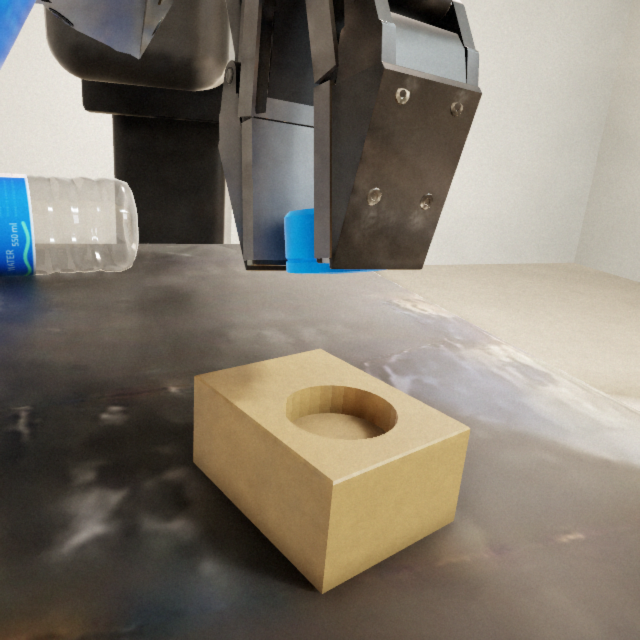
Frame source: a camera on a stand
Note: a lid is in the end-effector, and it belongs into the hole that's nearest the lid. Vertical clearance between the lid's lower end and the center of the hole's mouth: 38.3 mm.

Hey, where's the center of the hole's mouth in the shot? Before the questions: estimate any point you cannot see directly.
(340, 409)
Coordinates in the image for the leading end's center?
(344, 270)
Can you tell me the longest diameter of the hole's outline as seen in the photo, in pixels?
115
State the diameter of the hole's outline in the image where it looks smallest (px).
53
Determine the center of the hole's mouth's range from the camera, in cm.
15.7 cm
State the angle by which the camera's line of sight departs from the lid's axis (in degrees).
87
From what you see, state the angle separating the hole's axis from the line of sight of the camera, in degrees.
63
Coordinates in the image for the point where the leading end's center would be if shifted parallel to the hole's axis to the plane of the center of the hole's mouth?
(332, 404)
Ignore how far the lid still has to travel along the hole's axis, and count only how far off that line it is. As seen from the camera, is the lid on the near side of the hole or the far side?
far
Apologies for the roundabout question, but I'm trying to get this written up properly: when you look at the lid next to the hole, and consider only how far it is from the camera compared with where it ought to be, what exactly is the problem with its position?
It's too far from the camera
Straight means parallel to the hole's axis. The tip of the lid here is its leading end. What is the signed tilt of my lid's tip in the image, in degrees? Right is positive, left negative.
8°
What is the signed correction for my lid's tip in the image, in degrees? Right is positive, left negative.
-8°
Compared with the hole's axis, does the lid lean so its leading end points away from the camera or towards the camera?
Towards
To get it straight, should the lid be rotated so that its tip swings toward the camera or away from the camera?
Away from the camera
